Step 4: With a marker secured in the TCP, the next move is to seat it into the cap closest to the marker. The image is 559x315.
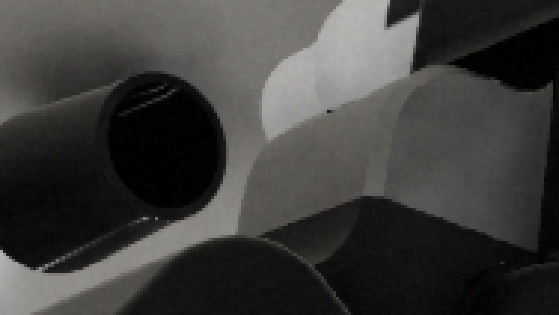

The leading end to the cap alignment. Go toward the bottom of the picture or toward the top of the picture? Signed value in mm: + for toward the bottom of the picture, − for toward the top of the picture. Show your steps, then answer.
Leading end at x=316, y=116, cap at x=164, y=144
Gap along the axis ≈ 24.5 mm
Pushed straight in, it lands at x=171, y=172
Its miss has a component of 28.2 px toward the bottom of the picture
Scale that way ≈ 9.74 px/mm
Offset = 28.2 / 9.74 = 2.9 mm
Answer: -2.9
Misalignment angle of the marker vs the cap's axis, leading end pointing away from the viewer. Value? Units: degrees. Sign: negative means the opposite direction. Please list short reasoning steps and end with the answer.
Leading end at x=316, y=116
10 mm back along its center line: x=377, y=89
If it were straight, that would be at x=383, y=90
The difference has a component of 5.0 px toward the viewer
At about 8.32 px/mm, that's 5.0 / 8.32 = 0.6 mm
Its rear end leans asin(0.6 / 10) = 3° that way, so its leading end points away from the viewer
Answer: 3
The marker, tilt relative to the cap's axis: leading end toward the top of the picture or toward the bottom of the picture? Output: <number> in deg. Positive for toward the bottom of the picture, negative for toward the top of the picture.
2
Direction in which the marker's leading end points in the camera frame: [-0.65, 0.31, 0.70]
